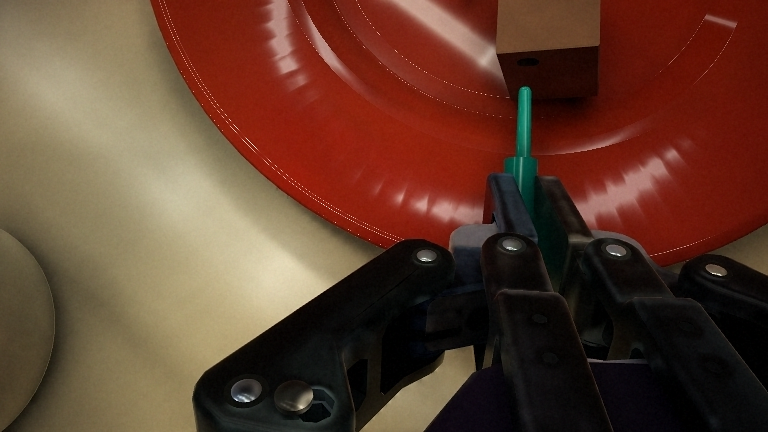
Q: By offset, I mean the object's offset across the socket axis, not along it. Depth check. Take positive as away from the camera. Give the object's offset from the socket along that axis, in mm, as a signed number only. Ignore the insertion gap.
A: -2.3
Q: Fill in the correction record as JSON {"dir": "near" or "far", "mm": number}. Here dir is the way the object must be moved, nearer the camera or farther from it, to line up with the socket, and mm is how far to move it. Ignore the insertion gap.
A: {"dir": "far", "mm": 2.3}
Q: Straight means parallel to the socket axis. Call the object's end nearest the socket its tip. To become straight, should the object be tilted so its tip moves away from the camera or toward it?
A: It should be tilted so its tip moves away from the camera.
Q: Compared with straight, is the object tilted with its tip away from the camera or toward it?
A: It's tilted with its tip toward the camera.
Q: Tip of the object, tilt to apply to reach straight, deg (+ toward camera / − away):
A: -5.5°
